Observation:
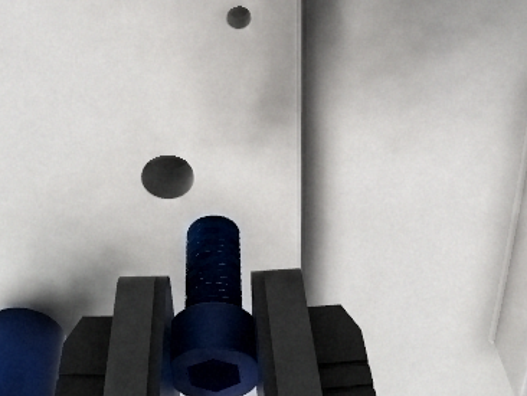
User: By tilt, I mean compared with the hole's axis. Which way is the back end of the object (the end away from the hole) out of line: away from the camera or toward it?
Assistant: Away from the camera
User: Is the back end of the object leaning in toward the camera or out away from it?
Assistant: away
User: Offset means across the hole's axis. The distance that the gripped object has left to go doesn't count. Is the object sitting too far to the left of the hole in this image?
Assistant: No
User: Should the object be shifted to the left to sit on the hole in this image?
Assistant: Yes
